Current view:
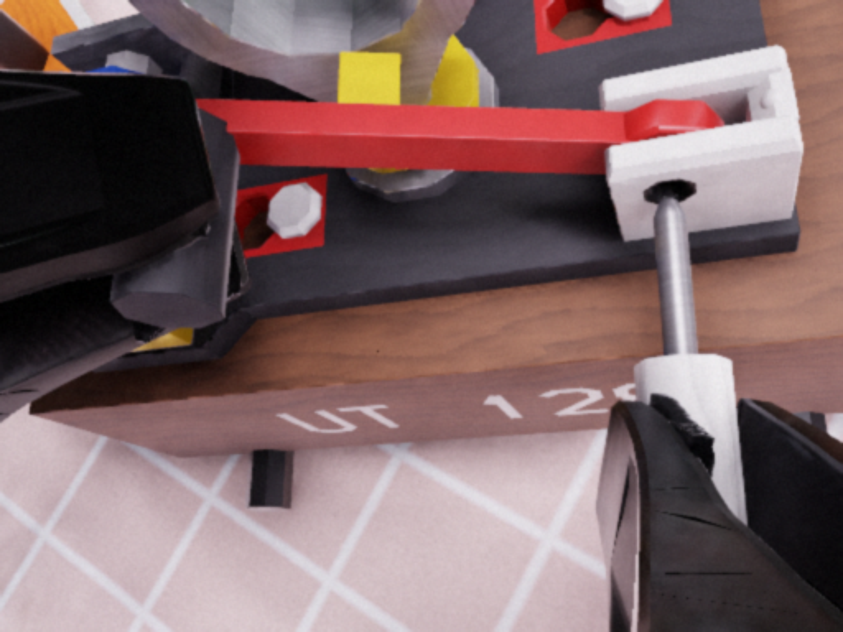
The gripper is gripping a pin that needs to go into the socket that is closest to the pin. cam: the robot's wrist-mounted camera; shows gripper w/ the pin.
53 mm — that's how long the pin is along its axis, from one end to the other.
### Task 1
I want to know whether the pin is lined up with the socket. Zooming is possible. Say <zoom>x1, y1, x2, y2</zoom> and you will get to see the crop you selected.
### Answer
<zoom>560, 130, 840, 410</zoom>
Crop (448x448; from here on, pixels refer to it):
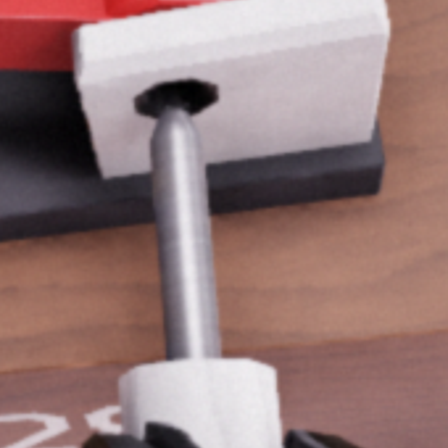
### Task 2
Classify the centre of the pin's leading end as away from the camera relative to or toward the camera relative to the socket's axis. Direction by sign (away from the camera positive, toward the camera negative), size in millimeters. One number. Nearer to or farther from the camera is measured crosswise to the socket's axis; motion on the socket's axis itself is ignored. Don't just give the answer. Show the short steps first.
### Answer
Leading end at (173, 112), socket at (175, 99)
Gap along the axis ≈ 1.3 mm
Pushed straight in, it lands at (171, 100)
Its miss has a component of 0.8 px away from the camera
Scale that way ≈ 4.71 px/mm
Offset = 0.8 / 4.71 = 0.2 mm
Final answer: 0.2
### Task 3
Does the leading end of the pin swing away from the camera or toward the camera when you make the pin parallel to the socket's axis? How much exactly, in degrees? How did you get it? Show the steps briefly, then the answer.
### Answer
If it were straight, the pin would be seen about 63° from end-on
It's seen about 69° from end-on
Its rear end leans 69 - 63 = 6° away from the camera, so its leading end points toward the camera
Final answer: 6 degrees away
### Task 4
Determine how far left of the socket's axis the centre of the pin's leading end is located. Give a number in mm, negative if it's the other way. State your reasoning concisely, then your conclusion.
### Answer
Leading end at (173, 112), socket at (175, 99)
Gap along the axis ≈ 1.3 mm
Pushed straight in, it lands at (171, 100)
Its miss has a component of 3.7 px left
Scale that way ≈ 10.57 px/mm
Offset = 3.7 / 10.57 = 0.4 mm
Final answer: 0.4
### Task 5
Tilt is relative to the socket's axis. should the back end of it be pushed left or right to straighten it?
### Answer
right
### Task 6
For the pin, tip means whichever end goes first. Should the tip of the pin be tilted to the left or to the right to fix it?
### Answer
The tip should be tilted to the left.
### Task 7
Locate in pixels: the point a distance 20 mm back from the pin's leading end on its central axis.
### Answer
(189, 308)
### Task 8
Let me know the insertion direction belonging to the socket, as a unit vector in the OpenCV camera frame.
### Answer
[0.00, -0.94, 0.35]
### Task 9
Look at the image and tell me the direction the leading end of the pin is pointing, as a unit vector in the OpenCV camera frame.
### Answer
[0.00, -0.97, 0.24]
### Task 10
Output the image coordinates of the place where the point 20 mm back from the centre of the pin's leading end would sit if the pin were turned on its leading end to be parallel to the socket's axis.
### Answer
(195, 301)
